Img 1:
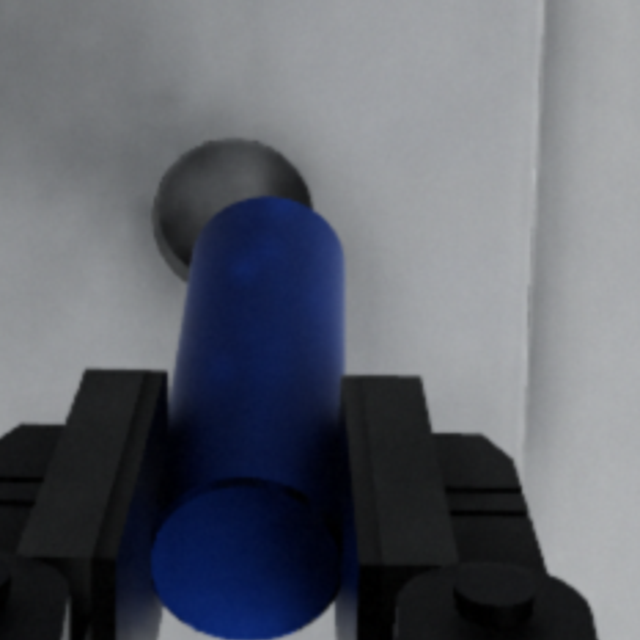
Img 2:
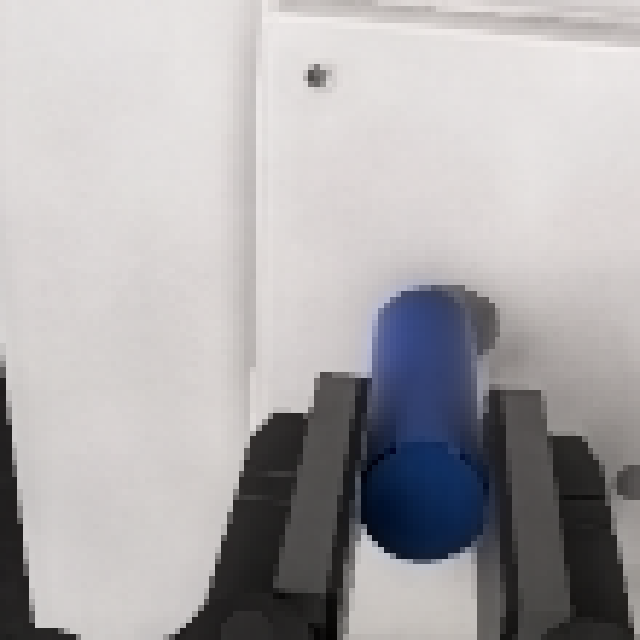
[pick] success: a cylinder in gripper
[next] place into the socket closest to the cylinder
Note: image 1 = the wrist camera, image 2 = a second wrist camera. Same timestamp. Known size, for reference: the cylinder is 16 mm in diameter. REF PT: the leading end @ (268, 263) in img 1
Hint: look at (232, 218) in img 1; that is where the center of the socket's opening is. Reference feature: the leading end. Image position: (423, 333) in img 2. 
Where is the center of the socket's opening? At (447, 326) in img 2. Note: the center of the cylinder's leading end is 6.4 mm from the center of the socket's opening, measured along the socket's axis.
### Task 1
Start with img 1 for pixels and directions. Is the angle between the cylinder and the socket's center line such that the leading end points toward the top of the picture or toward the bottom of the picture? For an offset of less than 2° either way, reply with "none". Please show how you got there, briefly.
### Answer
Leading end at (268, 263)
30 mm back along its center line: (256, 427)
If it were straight, that would be at (265, 330)
The difference has a component of 102.1 px toward the bottom of the picture
At about 11.12 px/mm, that's 102.1 / 11.12 = 9.2 mm
Its tail end leans asin(9.2 / 30) = 18° that way, so its leading end points toward the top of the picture
=> Up
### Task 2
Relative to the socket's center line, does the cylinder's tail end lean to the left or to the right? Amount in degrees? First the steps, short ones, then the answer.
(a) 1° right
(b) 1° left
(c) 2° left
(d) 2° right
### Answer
Leading end at (268, 263)
30 mm back along its center line: (256, 427)
If it were straight, that would be at (265, 330)
The difference has a component of 9.6 px to the left
At about 11.29 px/mm, that's 9.6 / 11.29 = 0.9 mm
Its tail end leans asin(0.9 / 30) = 2° that way, so its leading end points to the right
=> c
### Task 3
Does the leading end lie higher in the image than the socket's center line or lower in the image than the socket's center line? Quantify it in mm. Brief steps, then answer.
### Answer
Leading end at (268, 263), socket at (232, 218)
Gap along the axis ≈ 6.4 mm
Pushed straight in, it lands at (269, 251)
Its miss has a component of 33.6 px toward the bottom of the picture
Scale that way ≈ 9.17 px/mm
Offset = 33.6 / 9.17 = 3.7 mm
=> 3.7 mm lower
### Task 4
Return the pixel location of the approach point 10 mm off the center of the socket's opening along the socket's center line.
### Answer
(229, 234)
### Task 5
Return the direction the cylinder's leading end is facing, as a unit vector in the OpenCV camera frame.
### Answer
[0.01, -0.39, 0.92]
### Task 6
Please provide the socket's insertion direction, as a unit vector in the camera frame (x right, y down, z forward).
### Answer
[-0.02, -0.09, 1.00]
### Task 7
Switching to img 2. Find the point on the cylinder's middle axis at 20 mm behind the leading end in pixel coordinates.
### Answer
(423, 391)
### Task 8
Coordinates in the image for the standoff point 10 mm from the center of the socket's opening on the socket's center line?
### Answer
(445, 368)
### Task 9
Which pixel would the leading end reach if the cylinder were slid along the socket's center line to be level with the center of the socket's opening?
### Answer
(425, 307)
